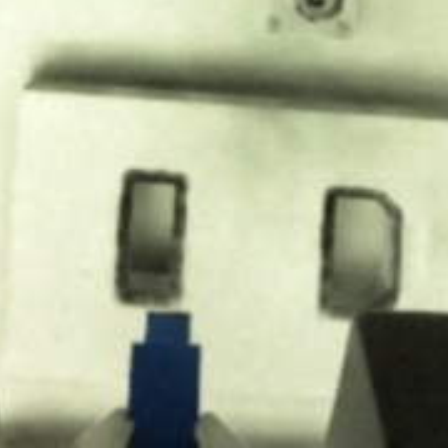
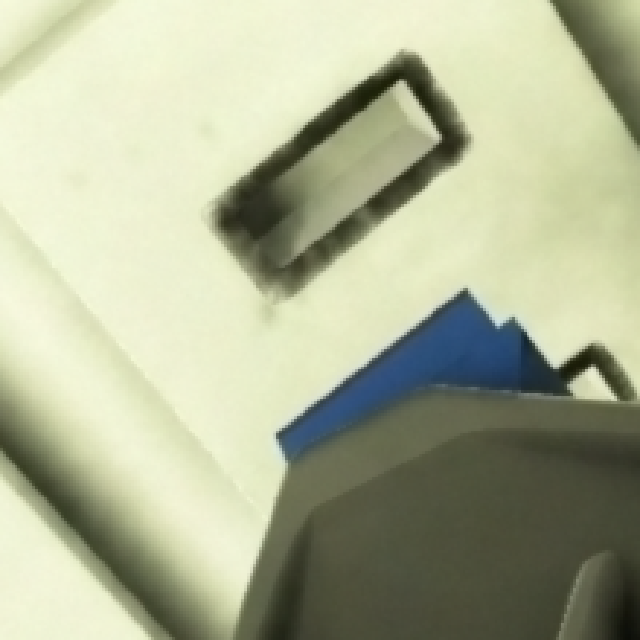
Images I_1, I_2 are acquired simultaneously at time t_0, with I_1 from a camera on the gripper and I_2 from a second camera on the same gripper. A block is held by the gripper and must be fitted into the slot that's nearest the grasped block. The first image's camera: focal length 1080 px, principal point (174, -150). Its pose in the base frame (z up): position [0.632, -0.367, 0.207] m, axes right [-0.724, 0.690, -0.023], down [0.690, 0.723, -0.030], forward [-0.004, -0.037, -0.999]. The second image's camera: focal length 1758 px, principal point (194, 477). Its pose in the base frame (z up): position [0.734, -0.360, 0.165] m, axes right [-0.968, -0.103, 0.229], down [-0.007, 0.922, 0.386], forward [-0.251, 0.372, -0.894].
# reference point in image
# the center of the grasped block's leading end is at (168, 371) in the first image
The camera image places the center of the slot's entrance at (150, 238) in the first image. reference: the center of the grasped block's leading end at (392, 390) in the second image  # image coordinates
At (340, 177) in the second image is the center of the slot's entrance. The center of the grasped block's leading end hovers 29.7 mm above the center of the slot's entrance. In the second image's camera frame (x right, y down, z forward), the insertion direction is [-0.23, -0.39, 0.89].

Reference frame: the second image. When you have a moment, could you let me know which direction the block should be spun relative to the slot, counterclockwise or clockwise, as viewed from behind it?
Clockwise
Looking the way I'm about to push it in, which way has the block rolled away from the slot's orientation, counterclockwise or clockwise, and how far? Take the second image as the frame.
Counterclockwise, 2.7°.
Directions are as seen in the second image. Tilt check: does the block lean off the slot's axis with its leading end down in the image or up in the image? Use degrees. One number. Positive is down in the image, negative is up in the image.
-4.0
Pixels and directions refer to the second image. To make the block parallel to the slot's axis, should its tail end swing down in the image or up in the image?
Up
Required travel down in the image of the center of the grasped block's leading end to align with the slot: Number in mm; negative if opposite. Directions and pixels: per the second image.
-9
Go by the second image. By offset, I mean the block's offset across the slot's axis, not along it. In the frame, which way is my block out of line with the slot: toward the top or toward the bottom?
bottom
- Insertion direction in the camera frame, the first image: [0.02, 0.03, 1.00]
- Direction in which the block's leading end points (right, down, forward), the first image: [0.03, -0.09, 1.00]
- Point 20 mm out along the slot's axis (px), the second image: (416, 235)
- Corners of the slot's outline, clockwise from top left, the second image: (232, 212), (403, 76), (447, 142), (280, 275)
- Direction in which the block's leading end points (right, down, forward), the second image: [-0.14, -0.46, 0.88]
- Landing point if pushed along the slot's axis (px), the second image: (286, 279)
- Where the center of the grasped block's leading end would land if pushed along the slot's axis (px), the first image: (172, 294)
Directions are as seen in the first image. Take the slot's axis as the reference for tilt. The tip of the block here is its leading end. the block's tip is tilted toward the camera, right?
yes
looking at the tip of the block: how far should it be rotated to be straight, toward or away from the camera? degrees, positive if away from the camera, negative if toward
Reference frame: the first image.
+6.7°
